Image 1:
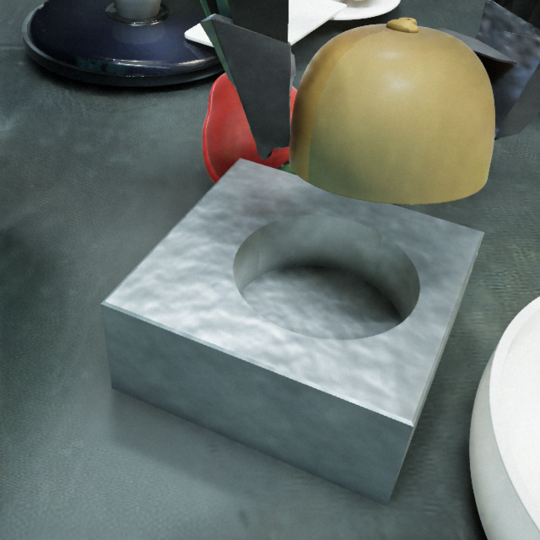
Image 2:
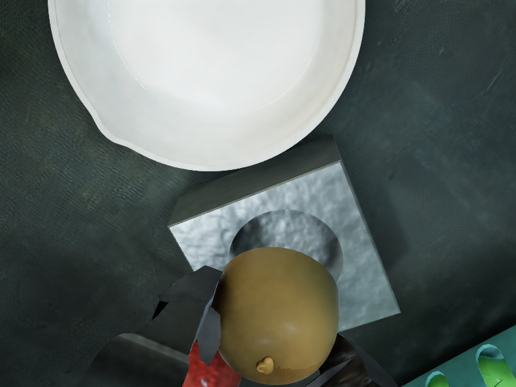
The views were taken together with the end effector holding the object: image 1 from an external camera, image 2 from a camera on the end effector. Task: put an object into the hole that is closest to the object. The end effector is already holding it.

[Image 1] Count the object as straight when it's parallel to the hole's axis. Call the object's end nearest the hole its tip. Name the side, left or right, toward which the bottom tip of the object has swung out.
right

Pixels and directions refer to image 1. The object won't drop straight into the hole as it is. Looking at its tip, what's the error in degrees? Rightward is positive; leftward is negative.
+4.1°

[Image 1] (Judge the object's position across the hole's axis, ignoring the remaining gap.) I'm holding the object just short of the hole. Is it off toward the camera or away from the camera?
It's off toward the camera.

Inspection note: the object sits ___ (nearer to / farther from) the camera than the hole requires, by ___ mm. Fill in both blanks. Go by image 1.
Nearer to, 2.8 mm

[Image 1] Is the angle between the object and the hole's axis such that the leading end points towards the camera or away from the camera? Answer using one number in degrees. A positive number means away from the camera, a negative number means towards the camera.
-10.8

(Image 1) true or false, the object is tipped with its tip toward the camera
true
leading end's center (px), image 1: (386, 167)
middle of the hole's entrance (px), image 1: (327, 271)
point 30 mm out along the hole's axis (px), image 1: (341, 180)
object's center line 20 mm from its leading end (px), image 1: (396, 83)
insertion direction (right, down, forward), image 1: [-0.06, 0.75, 0.66]
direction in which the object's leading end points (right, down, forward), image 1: [-0.03, 0.87, 0.50]
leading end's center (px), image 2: (276, 293)
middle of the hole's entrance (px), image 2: (284, 261)
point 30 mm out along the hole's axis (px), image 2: (286, 302)
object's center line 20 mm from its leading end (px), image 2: (270, 335)
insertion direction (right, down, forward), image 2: [0.03, -0.42, 0.91]
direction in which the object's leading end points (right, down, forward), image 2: [0.13, -0.56, 0.82]
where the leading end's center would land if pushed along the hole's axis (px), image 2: (276, 242)
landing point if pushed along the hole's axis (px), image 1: (362, 284)

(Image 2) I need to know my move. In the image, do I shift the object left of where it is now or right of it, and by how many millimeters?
Right of it, 3.5 mm

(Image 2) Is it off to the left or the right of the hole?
left

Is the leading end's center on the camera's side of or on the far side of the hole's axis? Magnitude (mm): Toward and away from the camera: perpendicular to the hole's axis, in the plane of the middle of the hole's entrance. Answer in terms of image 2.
10.0 mm to the camera's side
